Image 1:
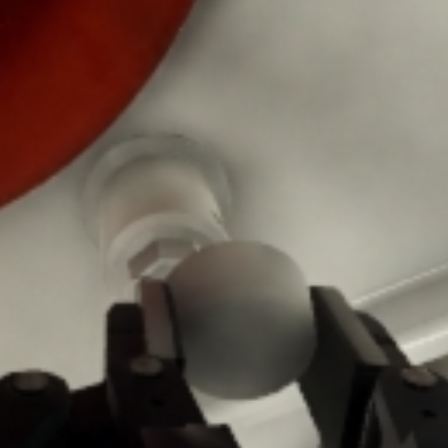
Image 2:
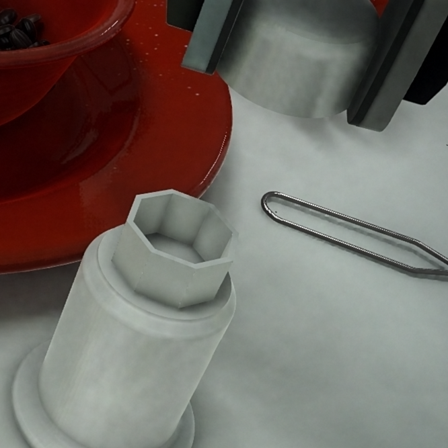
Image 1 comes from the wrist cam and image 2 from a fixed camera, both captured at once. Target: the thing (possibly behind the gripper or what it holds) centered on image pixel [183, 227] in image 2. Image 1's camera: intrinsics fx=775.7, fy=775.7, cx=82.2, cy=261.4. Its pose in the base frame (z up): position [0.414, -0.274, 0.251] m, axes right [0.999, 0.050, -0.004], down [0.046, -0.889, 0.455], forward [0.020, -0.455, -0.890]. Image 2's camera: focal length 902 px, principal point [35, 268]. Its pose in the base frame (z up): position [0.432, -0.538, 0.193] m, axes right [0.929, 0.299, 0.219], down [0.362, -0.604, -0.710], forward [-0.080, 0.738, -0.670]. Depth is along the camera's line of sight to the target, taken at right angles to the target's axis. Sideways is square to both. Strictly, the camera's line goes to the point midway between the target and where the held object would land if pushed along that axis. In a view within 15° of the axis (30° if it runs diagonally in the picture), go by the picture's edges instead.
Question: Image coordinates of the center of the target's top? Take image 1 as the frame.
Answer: [175, 300]

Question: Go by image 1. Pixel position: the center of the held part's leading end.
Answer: [233, 303]

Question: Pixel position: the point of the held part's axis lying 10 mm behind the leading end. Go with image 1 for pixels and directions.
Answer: [239, 333]

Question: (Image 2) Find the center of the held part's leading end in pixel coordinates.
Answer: [284, 67]

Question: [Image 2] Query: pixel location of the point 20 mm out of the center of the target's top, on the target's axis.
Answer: [215, 155]

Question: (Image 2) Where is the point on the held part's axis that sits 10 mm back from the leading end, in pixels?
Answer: [302, 27]

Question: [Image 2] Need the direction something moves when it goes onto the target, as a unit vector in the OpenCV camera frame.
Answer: [-0.22, 0.71, 0.67]

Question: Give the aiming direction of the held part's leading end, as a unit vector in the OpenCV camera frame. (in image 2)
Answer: [-0.16, 0.64, 0.75]

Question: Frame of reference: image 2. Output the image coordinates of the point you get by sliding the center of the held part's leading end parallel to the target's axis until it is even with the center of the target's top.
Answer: [226, 191]

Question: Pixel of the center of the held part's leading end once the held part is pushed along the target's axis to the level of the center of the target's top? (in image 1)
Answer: [210, 236]

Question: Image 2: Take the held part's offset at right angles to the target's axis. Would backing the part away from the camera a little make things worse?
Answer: Yes

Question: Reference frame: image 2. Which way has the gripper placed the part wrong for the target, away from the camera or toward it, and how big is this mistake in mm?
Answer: Away from the camera, 19.8 mm.

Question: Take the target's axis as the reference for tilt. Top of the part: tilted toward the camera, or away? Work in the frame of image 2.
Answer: Toward

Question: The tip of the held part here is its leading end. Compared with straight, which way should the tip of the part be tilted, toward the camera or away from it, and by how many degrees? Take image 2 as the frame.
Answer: Toward the camera, 7.1°

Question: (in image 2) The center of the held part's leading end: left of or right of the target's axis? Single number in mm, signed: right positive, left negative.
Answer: 5.3

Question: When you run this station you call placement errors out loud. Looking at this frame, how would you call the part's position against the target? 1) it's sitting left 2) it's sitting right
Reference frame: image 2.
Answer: 2

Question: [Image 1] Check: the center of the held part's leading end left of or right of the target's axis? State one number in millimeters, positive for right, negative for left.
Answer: 13.0

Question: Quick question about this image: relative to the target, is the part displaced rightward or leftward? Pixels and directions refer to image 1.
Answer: It's displaced rightward.
